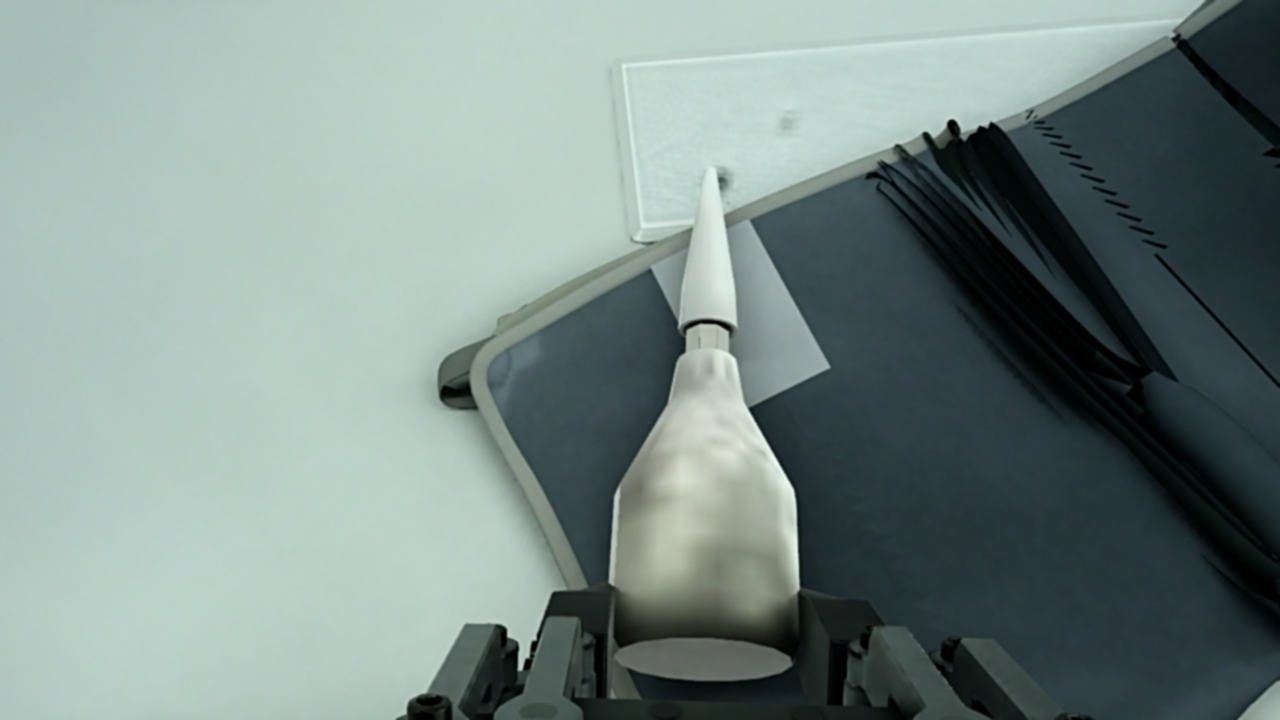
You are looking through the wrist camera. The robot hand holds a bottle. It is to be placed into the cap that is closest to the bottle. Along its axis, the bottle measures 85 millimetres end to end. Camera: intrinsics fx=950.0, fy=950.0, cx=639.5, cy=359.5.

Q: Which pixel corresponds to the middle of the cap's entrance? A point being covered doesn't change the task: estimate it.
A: (707, 330)
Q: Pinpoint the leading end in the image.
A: (707, 335)
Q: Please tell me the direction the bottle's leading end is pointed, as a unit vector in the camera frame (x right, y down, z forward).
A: [0.05, -0.86, 0.51]
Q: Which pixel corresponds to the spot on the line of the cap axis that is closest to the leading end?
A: (707, 335)
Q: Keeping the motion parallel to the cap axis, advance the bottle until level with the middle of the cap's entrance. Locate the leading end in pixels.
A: (707, 330)
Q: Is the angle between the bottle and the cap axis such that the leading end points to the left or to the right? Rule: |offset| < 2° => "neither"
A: neither
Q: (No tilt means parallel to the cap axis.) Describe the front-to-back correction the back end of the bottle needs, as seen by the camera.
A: Leaning away from the camera
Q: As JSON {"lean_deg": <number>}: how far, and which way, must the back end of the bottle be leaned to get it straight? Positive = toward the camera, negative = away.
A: {"lean_deg": -8}
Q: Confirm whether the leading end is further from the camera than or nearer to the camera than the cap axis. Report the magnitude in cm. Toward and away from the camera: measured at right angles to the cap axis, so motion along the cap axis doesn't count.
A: 0.0 cm
